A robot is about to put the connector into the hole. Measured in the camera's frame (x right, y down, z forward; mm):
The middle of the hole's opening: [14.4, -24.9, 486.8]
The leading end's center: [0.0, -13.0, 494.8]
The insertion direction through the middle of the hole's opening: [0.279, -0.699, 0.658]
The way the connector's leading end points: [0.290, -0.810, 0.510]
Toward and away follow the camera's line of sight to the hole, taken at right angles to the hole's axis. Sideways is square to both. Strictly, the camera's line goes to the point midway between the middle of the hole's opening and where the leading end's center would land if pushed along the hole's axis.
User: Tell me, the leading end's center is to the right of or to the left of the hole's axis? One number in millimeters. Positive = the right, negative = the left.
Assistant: -8.9
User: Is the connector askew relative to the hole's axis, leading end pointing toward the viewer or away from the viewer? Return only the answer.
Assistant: Toward
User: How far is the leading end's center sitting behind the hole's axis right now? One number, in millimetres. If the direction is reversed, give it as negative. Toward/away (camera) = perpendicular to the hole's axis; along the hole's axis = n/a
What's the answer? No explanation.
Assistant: 16.8
